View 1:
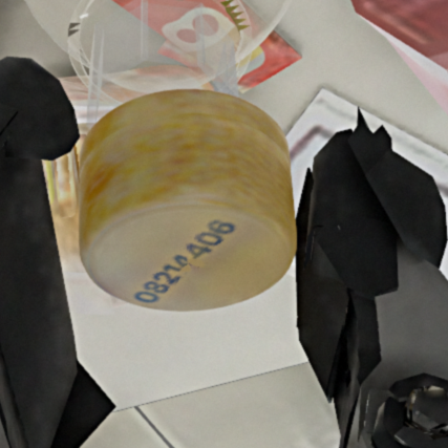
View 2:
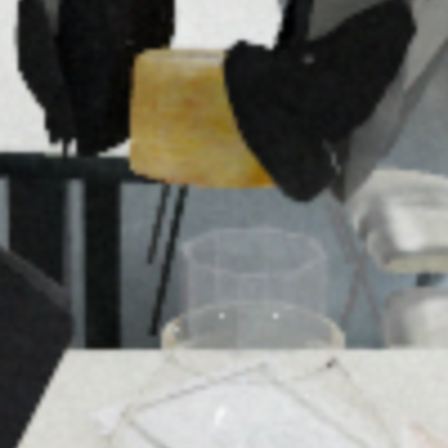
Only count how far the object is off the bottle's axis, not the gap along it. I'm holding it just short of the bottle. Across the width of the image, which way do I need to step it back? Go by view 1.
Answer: To the left.
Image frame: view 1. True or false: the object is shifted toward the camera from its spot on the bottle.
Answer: True
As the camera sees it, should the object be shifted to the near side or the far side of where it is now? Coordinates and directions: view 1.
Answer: the far side
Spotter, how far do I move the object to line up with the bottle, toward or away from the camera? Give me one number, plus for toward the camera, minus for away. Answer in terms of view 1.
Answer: -5 mm
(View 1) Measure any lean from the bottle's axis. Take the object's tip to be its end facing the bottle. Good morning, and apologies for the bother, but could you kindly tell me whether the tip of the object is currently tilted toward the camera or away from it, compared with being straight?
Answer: Toward
